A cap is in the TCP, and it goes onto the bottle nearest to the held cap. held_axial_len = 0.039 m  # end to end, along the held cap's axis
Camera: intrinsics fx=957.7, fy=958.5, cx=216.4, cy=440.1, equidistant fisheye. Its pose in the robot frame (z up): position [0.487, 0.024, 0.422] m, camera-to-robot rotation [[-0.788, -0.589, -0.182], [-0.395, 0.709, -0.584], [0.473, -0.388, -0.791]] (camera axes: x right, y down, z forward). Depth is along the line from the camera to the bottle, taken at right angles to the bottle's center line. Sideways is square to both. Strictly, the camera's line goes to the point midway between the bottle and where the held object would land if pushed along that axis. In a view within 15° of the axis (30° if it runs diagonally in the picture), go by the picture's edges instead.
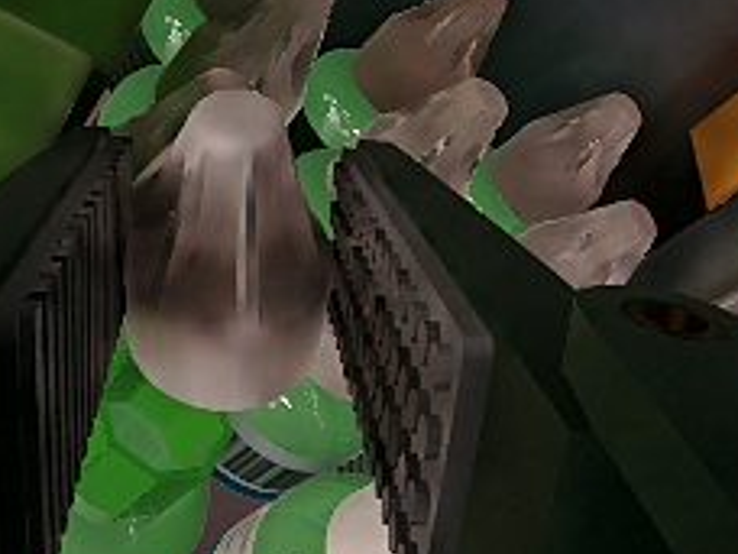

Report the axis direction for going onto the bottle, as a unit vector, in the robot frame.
[0.00, 0.00, -1.00]
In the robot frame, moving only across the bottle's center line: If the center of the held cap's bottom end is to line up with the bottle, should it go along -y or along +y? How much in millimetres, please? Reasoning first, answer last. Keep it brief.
Move toward the bottom of the picture ≈ 2.8 mm, along [-0.98, 0.19, 0.00]
Move to the far side ≈ -9.3 mm, along [-0.19, -0.98, 0.00]
y: 2.8 × 0.19 + -9.3 × -0.98 = 9.6 mm
Final answer: 9.6 mm +y
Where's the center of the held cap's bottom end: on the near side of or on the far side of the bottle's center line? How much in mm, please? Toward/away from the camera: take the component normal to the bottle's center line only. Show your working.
Leading end at [224, 325], bottle at [165, 412]
Gap along the axis ≈ 11.1 mm
Pushed straight on, it lands at [188, 362]
Its miss has a component of 51.3 px to the far side
Scale that way ≈ 5.52 px/mm
Offset = 51.3 / 5.52 = 9.3 mm
Final answer: 9.3 mm to the far side
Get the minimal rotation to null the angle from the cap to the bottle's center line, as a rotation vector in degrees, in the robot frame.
[11, -24, 0]
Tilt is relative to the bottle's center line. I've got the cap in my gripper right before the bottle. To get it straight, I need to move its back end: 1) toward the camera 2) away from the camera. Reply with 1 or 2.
2
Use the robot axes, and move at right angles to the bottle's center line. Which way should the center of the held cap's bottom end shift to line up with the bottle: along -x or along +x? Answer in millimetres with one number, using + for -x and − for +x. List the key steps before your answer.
Move toward the bottom of the picture ≈ 2.8 mm, along [-0.98, 0.19, 0.00]
Move to the far side ≈ -9.3 mm, along [-0.19, -0.98, 0.00]
x: 2.8 × -0.98 + -9.3 × -0.19 = -1.0 mm
Final answer: +1.0
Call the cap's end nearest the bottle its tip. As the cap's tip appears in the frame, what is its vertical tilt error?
Tip tilted down
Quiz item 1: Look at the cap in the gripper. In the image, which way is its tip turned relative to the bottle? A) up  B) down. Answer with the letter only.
B
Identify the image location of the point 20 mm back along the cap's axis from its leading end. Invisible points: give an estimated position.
[230, 231]
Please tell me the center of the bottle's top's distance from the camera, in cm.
13.4 cm
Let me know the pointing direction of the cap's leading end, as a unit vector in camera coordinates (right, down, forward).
[-0.03, 0.46, 0.89]
